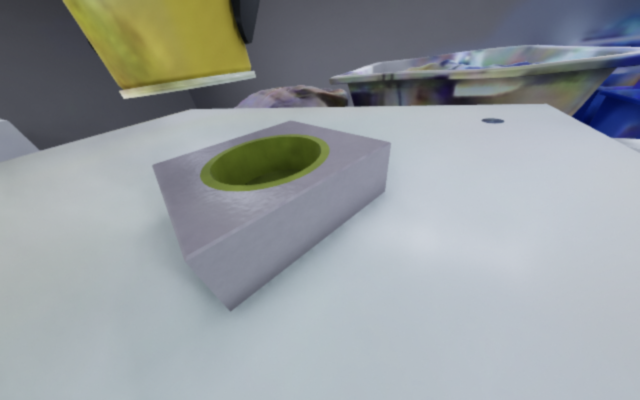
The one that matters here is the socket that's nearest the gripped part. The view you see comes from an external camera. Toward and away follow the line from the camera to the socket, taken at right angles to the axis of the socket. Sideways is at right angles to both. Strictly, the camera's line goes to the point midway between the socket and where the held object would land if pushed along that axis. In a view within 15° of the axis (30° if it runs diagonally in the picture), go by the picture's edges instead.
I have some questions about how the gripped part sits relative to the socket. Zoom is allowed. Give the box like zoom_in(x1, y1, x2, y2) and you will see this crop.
zoom_in(80, 0, 460, 380)
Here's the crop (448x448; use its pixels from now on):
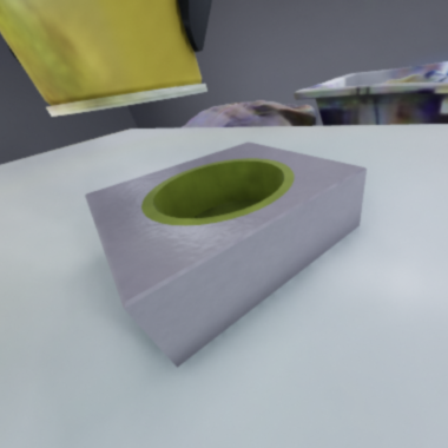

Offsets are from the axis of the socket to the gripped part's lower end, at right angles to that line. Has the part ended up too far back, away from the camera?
Yes

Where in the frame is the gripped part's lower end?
(138, 102)

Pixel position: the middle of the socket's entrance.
(221, 183)

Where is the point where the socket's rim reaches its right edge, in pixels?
(279, 167)

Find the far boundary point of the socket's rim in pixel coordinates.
(210, 165)

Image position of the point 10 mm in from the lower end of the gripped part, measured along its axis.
(117, 55)

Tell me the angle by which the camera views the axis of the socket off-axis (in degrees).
69

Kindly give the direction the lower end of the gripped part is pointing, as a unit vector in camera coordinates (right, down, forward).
[0.13, 0.80, 0.59]

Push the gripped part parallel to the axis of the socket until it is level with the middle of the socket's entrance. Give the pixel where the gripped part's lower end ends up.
(174, 186)
